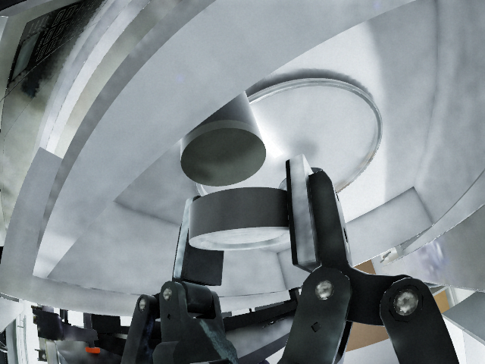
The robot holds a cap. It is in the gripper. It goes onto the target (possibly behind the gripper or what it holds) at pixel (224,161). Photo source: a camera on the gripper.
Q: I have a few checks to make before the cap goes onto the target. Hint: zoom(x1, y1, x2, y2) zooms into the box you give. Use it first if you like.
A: zoom(130, 40, 370, 280)
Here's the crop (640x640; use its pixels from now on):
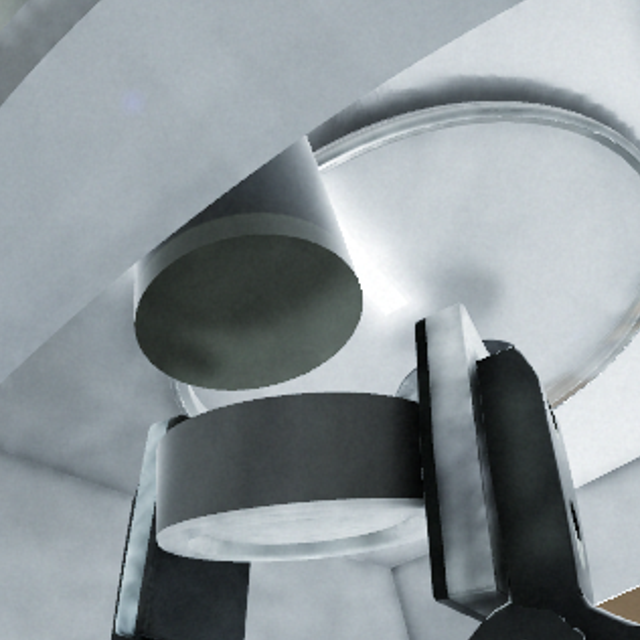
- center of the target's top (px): (250, 324)
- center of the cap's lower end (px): (302, 450)
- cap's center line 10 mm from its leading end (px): (308, 520)
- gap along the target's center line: 28 mm
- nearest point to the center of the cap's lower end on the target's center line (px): (277, 467)
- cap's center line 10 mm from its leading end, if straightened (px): (316, 515)
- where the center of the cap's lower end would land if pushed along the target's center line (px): (270, 305)
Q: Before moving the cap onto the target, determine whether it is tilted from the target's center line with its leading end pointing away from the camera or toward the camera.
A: toward
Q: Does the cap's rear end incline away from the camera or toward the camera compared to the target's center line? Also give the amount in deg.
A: away, 9 degrees
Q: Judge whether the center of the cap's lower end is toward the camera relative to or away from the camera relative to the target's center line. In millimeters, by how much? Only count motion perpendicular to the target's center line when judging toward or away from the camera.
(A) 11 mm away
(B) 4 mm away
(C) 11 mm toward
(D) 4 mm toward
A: D
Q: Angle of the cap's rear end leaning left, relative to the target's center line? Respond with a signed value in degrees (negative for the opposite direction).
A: 7
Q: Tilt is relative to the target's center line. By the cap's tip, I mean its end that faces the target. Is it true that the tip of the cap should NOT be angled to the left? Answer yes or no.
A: no
